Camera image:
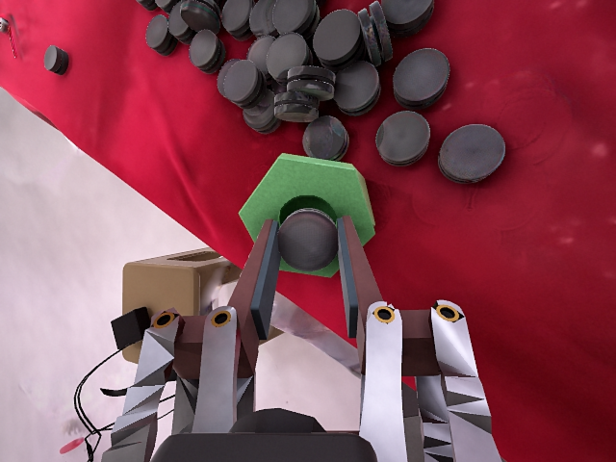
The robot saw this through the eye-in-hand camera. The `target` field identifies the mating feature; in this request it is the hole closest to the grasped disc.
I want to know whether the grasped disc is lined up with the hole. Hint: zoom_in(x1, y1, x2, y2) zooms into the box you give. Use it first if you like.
zoom_in(240, 170, 360, 290)
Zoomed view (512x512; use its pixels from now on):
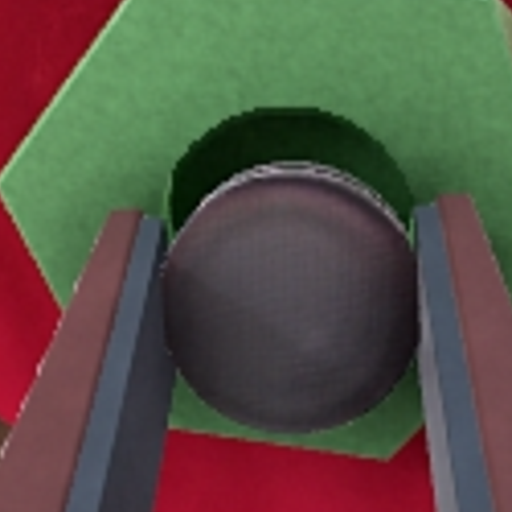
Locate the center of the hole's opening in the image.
x=287, y=229
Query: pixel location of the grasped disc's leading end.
x=294, y=284
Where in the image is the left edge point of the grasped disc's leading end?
x=172, y=271
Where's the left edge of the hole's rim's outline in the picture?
x=160, y=216
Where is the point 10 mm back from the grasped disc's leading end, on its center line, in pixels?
x=291, y=302
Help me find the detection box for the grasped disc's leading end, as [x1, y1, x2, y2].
[172, 161, 417, 401]
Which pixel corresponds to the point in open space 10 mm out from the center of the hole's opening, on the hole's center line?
x=284, y=260
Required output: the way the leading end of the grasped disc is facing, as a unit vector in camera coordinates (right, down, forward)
[0.04, -0.21, 0.98]
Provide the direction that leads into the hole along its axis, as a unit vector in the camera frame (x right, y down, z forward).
[0.04, -0.42, 0.91]
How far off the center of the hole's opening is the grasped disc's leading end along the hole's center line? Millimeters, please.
7 mm
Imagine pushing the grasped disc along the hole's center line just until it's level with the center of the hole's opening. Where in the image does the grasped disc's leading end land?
x=296, y=263
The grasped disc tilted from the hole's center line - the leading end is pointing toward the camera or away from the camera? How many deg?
away, 13°
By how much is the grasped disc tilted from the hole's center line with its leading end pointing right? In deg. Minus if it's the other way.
1
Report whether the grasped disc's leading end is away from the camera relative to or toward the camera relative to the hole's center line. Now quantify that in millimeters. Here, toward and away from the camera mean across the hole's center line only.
away, 5 mm
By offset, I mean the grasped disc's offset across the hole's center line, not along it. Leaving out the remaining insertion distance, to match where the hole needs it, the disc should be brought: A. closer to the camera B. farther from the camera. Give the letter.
A
